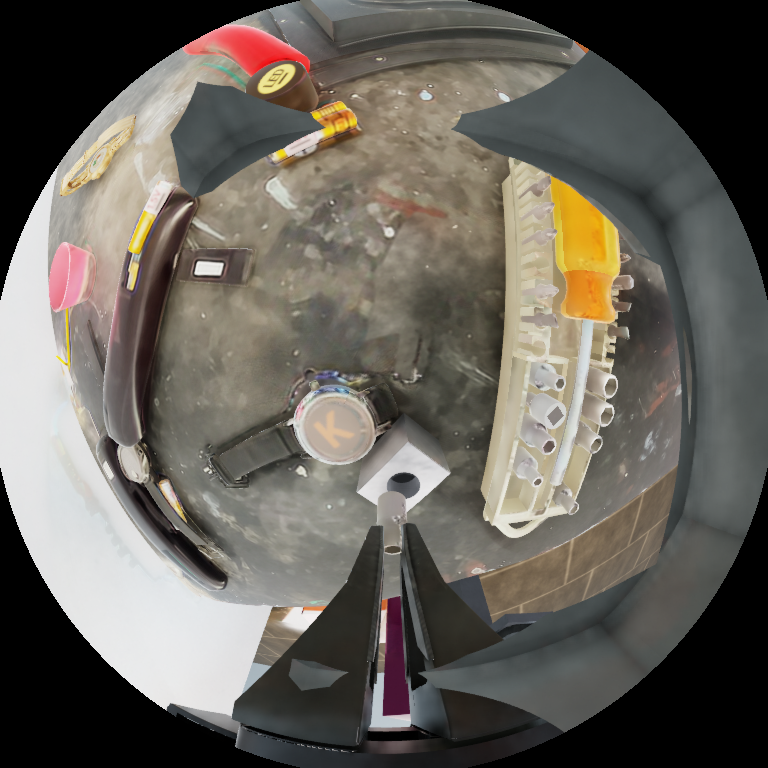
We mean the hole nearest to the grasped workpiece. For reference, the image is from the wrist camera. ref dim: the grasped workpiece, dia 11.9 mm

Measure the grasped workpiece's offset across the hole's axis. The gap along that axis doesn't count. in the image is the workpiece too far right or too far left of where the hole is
too far left
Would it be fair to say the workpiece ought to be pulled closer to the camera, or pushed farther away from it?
pulled
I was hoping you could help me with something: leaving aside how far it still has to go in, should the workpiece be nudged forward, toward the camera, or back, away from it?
forward
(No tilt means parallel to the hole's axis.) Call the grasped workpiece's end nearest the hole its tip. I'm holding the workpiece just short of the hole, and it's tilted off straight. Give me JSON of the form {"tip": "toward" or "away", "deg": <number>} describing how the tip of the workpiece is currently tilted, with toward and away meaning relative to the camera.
{"tip": "toward", "deg": 12}
